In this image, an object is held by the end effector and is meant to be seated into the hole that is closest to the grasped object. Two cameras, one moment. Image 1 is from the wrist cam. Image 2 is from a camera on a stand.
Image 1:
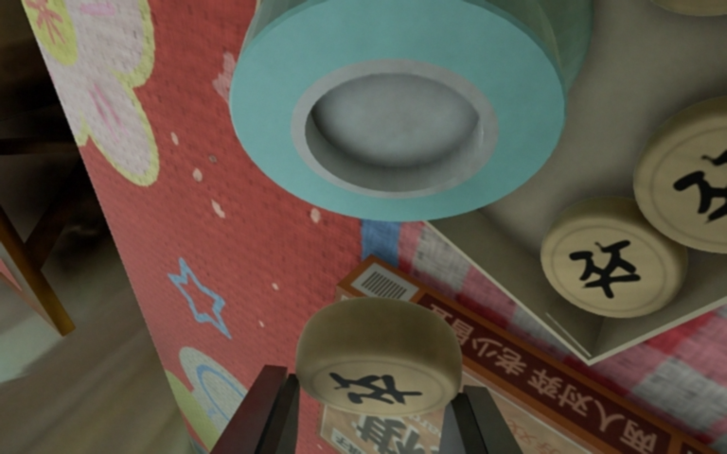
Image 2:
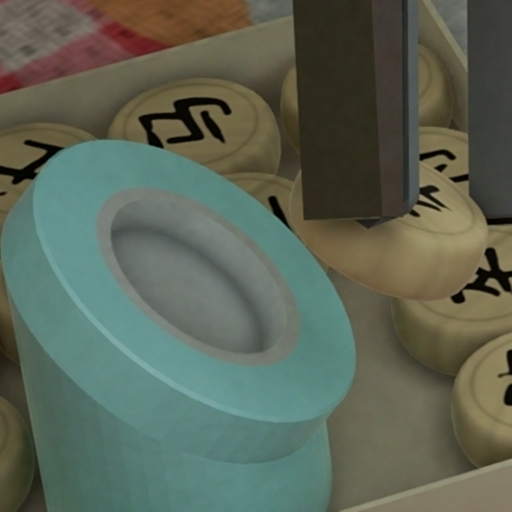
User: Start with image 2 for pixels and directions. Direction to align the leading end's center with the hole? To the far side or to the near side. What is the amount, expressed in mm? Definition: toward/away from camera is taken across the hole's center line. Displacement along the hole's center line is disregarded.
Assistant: far side, 10.8 mm
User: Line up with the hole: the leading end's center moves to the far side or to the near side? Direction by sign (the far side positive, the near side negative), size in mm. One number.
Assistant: 10.8
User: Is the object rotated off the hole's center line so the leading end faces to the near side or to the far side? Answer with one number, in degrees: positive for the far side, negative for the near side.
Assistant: -6
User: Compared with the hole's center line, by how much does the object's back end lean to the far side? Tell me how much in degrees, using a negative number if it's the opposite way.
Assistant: 6
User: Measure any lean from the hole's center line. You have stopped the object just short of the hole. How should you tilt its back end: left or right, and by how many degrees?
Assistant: Right, 11°
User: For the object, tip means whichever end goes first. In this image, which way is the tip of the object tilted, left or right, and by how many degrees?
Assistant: Right, 11 degrees
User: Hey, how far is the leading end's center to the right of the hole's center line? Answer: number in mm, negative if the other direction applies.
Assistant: 17.4
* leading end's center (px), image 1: (380, 332)
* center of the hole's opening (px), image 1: (392, 142)
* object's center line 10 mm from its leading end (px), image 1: (376, 385)
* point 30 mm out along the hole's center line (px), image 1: (383, 308)
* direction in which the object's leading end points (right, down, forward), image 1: [0.09, -0.74, 0.67]
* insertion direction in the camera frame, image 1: [0.08, -0.87, 0.49]
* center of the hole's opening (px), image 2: (199, 275)
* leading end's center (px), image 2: (371, 252)
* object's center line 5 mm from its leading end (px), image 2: (386, 223)
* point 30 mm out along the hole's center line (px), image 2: (309, 136)
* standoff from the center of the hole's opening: 27.7 mm
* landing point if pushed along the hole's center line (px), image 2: (267, 380)
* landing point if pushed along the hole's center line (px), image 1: (387, 205)
